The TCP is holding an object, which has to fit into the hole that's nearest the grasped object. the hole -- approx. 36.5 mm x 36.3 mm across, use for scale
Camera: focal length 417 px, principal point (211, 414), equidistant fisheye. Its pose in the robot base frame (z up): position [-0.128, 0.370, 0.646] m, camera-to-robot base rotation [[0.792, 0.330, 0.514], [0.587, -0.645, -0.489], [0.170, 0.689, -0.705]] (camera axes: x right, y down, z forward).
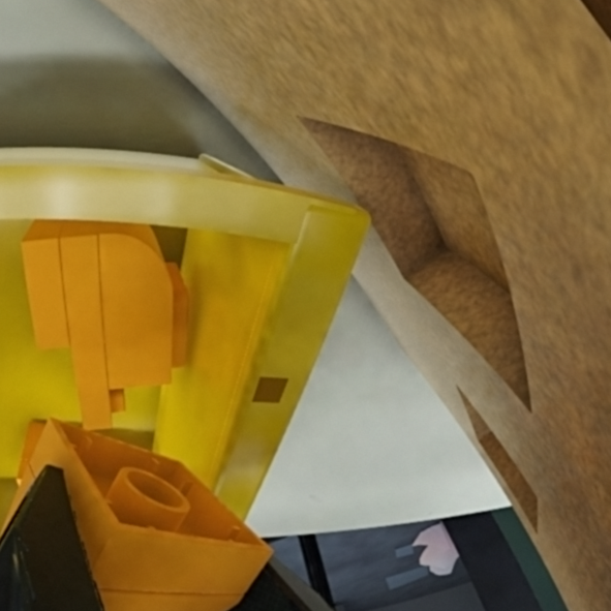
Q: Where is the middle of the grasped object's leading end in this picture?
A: (158, 484)

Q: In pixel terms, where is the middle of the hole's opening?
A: (423, 249)

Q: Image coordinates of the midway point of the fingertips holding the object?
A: (148, 508)

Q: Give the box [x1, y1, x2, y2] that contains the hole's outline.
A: [294, 114, 532, 415]

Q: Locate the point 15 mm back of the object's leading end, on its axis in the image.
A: (117, 556)

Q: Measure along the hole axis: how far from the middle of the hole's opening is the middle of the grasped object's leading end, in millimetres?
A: 51 mm

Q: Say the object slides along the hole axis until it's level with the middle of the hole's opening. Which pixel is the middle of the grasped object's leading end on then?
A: (440, 273)

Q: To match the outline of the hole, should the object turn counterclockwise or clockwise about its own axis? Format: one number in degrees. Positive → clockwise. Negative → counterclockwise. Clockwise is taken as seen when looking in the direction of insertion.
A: -7.0

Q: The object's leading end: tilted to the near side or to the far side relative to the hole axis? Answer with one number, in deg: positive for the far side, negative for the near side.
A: 15.0

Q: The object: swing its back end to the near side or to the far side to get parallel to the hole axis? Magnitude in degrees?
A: 15.0° to the far side

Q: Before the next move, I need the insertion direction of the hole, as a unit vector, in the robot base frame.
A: [0.20, 0.98, 0.00]

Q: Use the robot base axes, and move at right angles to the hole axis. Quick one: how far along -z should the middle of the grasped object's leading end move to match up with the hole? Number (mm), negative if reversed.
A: 2

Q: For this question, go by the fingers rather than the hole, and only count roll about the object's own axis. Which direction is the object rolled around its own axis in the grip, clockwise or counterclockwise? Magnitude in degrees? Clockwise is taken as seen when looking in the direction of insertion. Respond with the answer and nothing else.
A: 9.1° clockwise

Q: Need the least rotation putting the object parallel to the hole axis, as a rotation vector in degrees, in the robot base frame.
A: [25, -5, -7]

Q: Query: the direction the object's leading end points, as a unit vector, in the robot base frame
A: [0.06, 0.90, -0.44]

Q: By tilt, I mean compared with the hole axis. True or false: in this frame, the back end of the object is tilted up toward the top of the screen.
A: False

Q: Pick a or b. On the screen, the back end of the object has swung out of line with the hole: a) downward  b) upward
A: a
